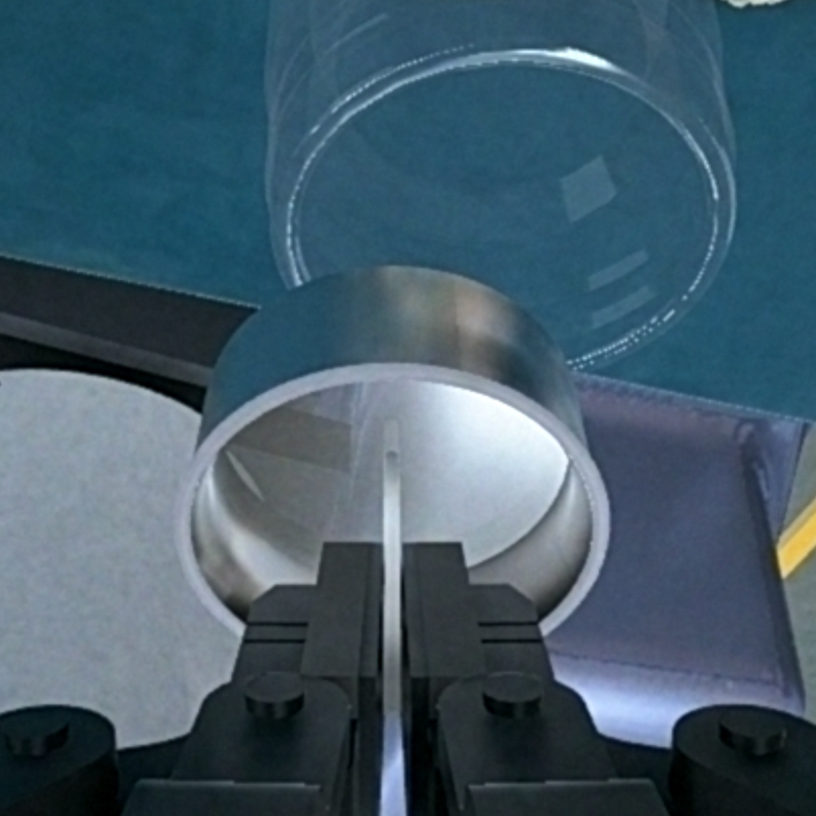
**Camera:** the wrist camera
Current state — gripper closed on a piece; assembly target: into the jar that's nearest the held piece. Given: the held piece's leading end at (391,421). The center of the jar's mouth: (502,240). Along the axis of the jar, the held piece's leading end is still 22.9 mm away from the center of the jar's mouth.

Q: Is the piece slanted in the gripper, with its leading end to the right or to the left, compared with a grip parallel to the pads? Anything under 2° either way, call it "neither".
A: neither

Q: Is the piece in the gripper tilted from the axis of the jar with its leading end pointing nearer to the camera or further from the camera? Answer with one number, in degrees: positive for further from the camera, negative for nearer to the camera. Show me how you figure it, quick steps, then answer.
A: If it were straight, the piece would be seen about 50° from end-on
It's seen about 39° from end-on
Its rear end leans 50 - 39 = 11° nearer to the camera, so its leading end points further from the camera
Answer: 11

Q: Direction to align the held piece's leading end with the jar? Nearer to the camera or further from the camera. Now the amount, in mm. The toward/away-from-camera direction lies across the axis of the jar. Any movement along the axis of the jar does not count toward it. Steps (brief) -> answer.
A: Leading end at (391,421), jar at (502,240)
Gap along the axis ≈ 22.9 mm
Pushed straight in, it lands at (391,294)
Its miss has a component of 50.2 px further from the camera
Scale that way ≈ 5.36 px/mm
Offset = 50.2 / 5.36 = 9.4 mm
Answer: Nearer, 9.4 mm

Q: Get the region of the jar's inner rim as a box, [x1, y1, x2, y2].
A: [297, 67, 709, 376]

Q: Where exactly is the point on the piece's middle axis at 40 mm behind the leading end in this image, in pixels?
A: (392,659)

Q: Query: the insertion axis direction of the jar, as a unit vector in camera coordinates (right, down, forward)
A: [0.00, -0.79, 0.61]

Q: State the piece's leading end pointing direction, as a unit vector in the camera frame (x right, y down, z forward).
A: [0.00, -0.66, 0.75]

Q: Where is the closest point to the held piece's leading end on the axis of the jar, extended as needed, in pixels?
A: (511,368)

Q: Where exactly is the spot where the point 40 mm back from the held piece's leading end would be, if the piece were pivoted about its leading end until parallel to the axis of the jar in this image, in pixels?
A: (391,700)
